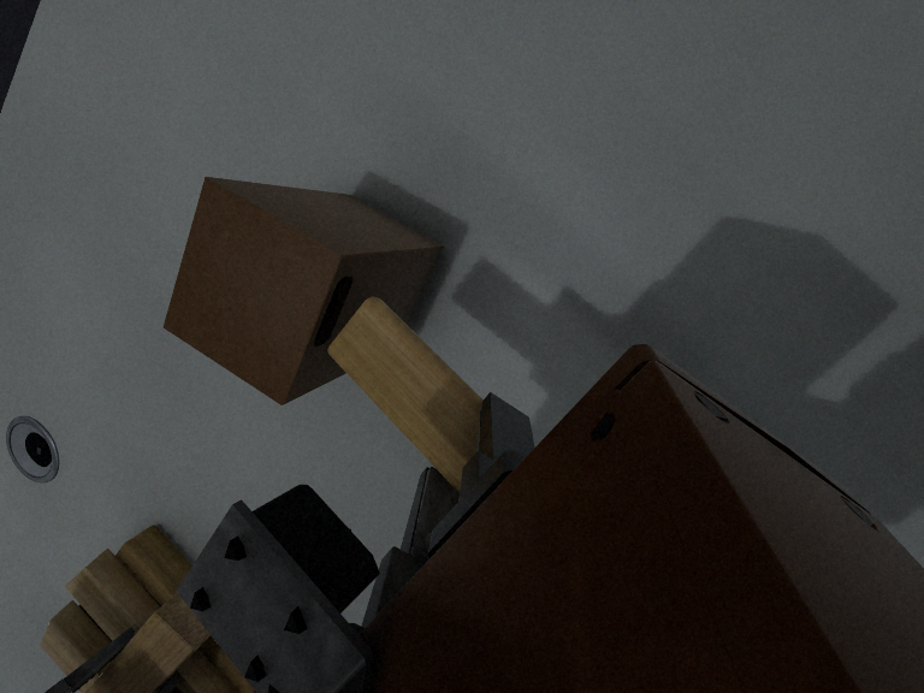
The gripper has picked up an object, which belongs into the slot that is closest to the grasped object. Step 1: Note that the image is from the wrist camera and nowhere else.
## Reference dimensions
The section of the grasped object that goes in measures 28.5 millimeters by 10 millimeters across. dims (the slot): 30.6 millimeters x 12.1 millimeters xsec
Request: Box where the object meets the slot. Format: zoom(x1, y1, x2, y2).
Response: zoom(250, 160, 600, 510)
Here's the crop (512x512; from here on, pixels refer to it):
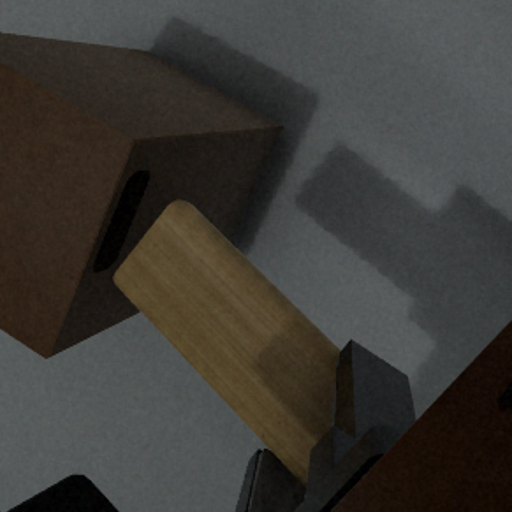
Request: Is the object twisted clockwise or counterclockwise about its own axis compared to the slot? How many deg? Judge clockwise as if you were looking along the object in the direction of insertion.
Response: clockwise, 10 degrees
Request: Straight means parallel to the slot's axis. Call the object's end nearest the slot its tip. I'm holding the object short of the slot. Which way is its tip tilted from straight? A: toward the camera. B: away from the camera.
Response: B
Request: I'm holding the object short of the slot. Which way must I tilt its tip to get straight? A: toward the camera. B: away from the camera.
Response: A
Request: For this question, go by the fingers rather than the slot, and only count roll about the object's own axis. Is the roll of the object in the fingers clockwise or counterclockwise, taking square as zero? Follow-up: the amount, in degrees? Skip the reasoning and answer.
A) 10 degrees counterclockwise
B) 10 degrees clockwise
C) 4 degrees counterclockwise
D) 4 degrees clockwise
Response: B
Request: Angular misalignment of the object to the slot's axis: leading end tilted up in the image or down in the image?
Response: up
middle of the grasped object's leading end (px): (148, 239)
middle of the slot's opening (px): (121, 221)
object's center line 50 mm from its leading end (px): (282, 377)
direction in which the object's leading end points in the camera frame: [-0.70, -0.67, 0.26]
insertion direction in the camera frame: [-0.85, -0.50, 0.17]
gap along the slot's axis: 10.1 mm
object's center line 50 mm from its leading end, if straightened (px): (314, 340)
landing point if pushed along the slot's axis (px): (117, 220)
